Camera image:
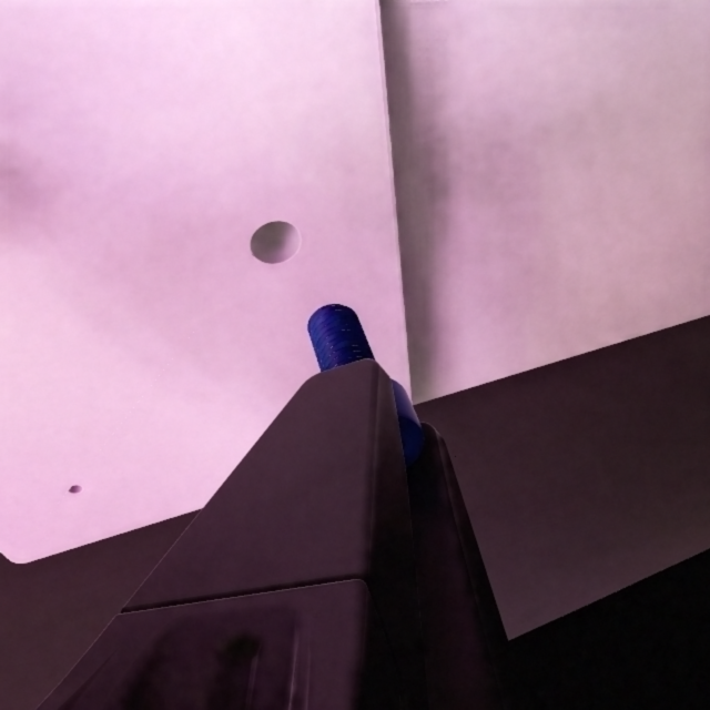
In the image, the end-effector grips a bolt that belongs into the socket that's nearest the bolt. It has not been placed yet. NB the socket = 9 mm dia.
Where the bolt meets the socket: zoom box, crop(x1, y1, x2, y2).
crop(140, 150, 400, 410)
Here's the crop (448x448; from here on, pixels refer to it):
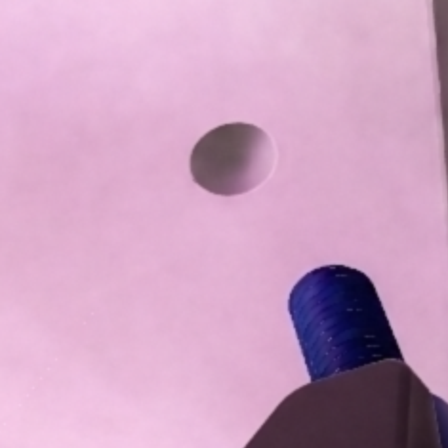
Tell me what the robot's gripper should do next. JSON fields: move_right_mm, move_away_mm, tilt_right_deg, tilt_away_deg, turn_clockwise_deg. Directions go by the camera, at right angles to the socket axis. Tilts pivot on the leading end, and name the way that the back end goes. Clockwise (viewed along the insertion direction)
{"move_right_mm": -4.4, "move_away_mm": -2.3, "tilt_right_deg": 1, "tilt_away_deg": 7, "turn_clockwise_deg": 0}
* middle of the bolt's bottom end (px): [331, 298]
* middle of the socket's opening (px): [234, 160]
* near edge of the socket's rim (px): [221, 126]
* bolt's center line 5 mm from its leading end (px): [343, 330]
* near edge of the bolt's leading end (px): [319, 263]
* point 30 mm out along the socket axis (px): [302, 359]
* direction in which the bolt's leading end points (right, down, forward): [-0.23, -0.61, 0.76]
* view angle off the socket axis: 37 degrees
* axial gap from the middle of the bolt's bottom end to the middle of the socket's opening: 21.8 mm
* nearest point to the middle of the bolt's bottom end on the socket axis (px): [281, 298]
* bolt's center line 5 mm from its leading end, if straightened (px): [345, 334]
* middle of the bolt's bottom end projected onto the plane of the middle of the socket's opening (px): [279, 162]
